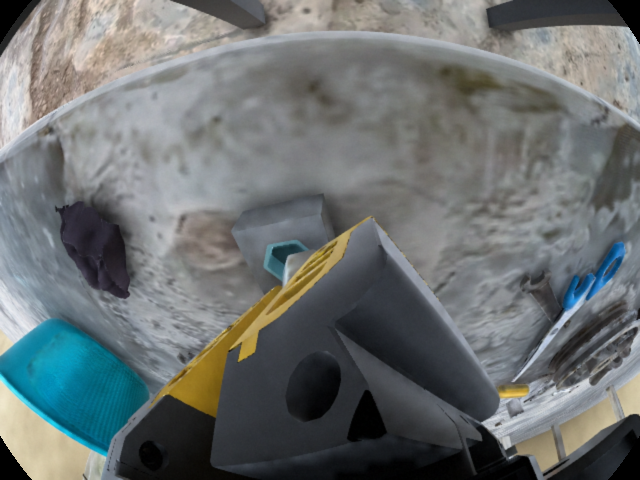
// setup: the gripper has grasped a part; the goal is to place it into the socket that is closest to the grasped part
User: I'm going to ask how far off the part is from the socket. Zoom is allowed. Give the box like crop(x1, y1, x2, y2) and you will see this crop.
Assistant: crop(230, 180, 370, 320)
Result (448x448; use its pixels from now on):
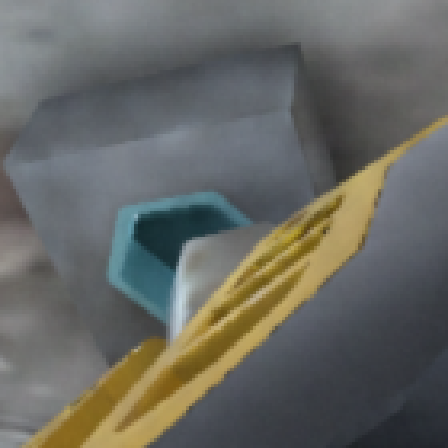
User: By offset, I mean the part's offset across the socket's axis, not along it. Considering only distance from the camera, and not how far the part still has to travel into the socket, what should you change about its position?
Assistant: Move it farther from the camera
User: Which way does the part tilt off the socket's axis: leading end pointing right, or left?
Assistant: Left
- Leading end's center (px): [245, 284]
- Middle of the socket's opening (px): [193, 266]
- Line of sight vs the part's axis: 42 deg
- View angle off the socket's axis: 41 deg
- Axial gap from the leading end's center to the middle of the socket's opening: 5.2 mm
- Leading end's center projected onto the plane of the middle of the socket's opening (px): [249, 257]
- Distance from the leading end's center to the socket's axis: 7.6 mm
